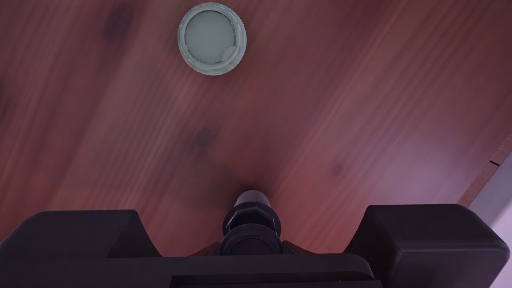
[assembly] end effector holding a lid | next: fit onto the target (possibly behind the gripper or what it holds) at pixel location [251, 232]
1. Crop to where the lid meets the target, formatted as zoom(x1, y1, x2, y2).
zoom(180, 168, 300, 288)
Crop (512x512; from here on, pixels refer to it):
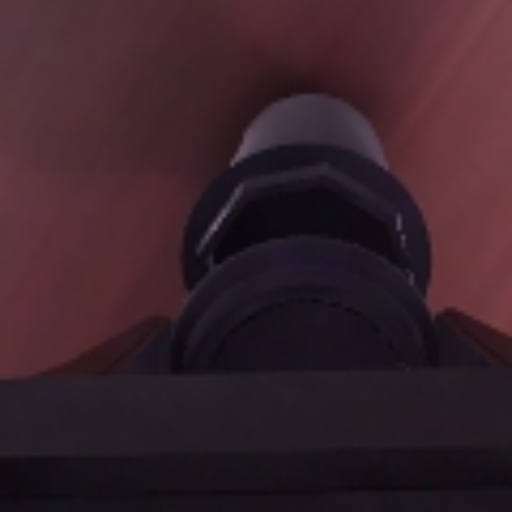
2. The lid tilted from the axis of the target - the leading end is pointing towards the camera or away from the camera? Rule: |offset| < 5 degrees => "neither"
neither
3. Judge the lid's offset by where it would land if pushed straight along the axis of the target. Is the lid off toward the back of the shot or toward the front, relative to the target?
Toward the back
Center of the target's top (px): (306, 276)
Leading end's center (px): (305, 362)
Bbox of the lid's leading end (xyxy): [168, 236, 440, 483]
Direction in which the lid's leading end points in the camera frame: [-0.03, -0.19, 0.98]
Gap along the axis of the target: 9.3 mm
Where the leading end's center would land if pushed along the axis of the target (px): (306, 323)
